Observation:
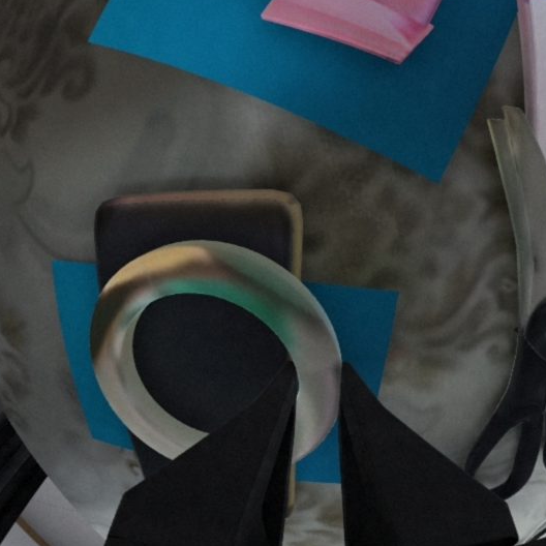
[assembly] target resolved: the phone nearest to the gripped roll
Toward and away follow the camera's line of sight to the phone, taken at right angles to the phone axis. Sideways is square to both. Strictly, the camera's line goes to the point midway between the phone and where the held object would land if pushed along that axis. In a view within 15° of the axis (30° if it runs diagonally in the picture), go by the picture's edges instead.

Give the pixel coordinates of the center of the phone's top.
(194, 403)
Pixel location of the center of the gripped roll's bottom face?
(211, 369)
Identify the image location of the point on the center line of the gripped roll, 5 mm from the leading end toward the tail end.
(207, 377)
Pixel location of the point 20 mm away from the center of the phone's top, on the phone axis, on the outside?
(178, 435)
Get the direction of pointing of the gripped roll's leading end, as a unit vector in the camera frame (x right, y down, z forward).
[-0.01, -0.30, 0.95]
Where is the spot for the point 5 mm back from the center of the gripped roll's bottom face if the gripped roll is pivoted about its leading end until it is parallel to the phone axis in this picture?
(207, 377)
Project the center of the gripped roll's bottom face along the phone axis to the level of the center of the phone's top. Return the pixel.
(215, 360)
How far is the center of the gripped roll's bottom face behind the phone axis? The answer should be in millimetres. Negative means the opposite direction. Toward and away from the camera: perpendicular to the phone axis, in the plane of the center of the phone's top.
-25
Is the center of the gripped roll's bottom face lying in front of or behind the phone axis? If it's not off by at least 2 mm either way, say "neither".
in front
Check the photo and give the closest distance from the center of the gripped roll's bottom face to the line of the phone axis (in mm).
25
